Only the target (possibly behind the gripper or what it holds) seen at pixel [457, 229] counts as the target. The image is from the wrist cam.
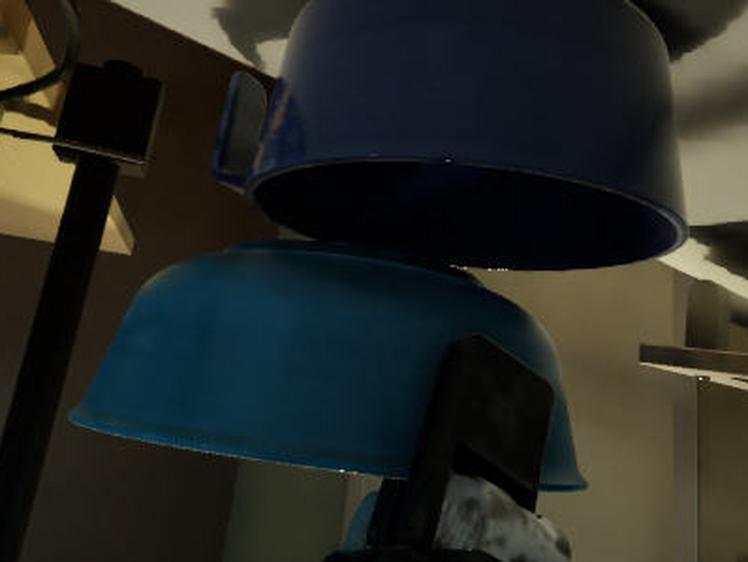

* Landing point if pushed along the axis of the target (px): (361, 222)
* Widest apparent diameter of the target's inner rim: 423 px
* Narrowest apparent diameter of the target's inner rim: 101 px
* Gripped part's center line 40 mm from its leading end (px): (331, 438)

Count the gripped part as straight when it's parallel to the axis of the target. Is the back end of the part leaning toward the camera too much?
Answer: Yes

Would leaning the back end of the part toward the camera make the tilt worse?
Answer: Yes
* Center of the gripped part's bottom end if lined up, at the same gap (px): (452, 282)
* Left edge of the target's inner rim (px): (255, 206)
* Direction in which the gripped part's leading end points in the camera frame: [0.13, -0.94, 0.32]
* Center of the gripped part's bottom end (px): (354, 273)

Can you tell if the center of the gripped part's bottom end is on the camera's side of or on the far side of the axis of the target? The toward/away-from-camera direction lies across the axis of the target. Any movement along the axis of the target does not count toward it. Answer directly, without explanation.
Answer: Far side

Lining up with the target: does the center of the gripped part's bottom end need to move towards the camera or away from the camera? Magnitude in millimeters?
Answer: Towards, 5.1 mm
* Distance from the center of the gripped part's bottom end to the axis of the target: 25.1 mm
